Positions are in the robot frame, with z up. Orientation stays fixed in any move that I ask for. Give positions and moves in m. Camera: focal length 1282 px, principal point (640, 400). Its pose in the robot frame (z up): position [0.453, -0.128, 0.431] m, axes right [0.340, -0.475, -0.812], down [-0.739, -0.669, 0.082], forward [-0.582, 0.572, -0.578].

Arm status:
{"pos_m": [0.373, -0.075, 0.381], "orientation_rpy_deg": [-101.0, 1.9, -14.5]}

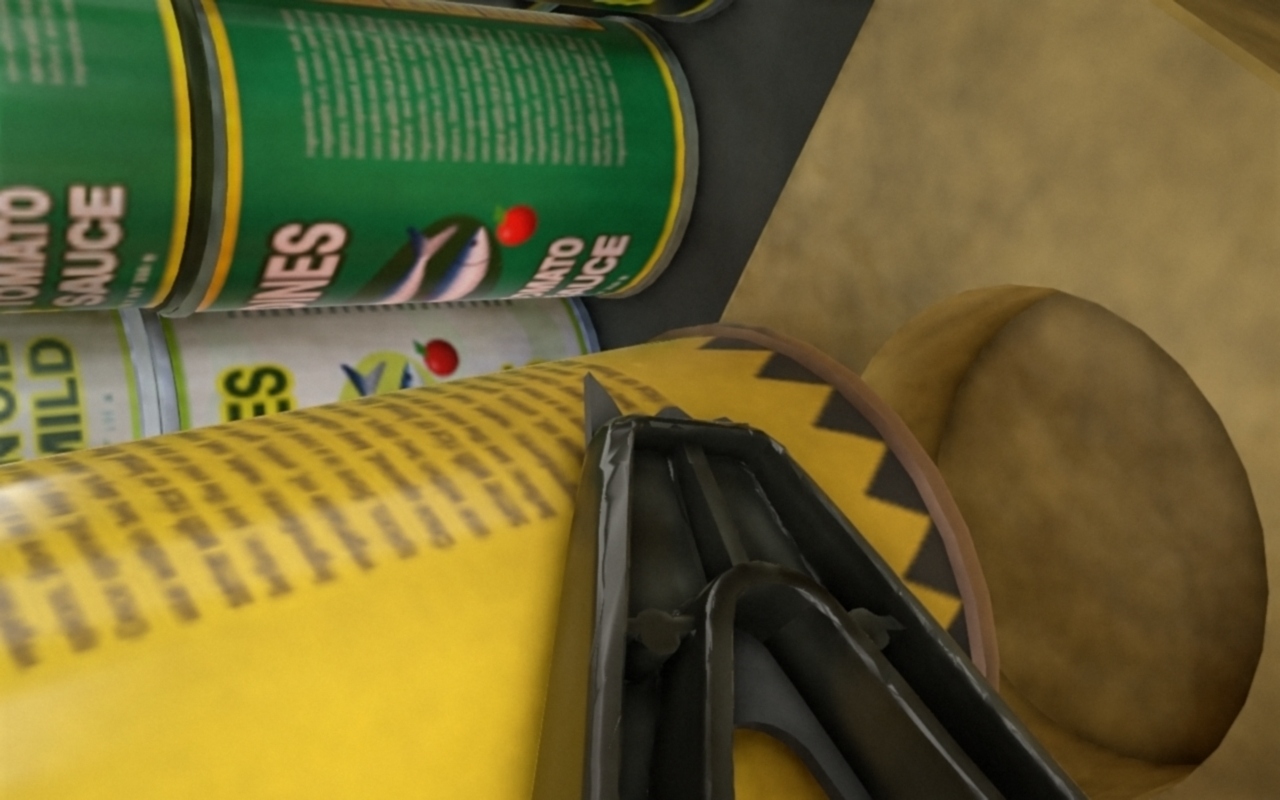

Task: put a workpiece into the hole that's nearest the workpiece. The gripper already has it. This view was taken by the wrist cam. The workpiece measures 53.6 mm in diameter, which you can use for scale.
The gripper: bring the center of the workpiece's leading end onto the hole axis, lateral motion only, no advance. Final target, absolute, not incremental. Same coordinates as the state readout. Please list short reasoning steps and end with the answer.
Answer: Now at [0.373, -0.075, 0.381]
Move by [0.005, -0.003, 0.000]
x: 0.373 + 0.005 = 0.378
y: -0.075 - 0.003 = -0.078
z: 0.381 + 0.000 = 0.381
So: [0.378, -0.078, 0.381]

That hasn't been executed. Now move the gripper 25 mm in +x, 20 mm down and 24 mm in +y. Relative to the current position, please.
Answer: [0.025, 0.024, -0.020]
